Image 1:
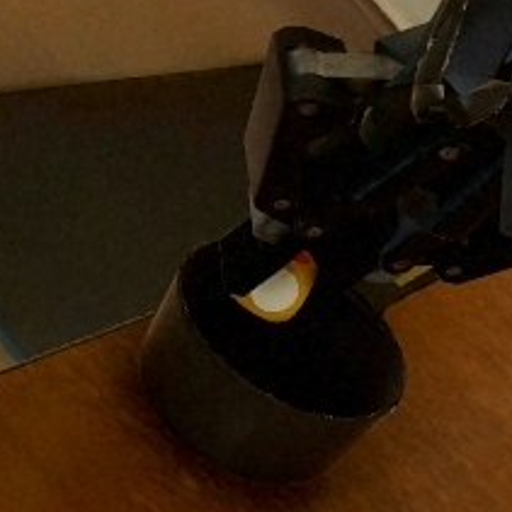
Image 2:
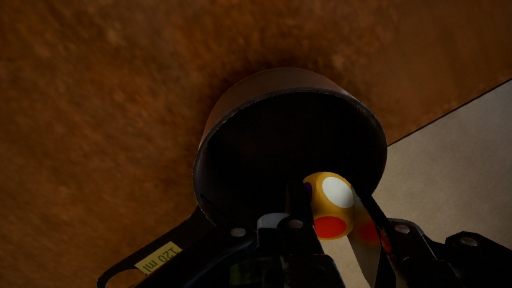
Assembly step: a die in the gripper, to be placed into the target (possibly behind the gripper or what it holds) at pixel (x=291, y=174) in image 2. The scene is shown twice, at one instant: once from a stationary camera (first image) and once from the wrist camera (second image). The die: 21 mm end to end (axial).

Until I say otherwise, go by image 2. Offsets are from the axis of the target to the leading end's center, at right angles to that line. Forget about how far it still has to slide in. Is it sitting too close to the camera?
No
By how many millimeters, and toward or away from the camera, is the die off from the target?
10.1 mm away from the camera.
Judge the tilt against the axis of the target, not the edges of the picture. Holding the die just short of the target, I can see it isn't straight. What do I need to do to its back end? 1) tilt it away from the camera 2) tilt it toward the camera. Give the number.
2
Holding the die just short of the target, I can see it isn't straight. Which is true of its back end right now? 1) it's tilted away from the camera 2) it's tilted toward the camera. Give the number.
1
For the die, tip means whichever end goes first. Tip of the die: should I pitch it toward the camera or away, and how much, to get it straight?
Away, 9°
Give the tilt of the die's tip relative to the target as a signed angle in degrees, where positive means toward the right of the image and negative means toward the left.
+11°
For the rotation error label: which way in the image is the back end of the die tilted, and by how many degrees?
Left, 11°
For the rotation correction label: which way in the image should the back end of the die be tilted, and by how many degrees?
Right, 11°
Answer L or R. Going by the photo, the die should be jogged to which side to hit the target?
L
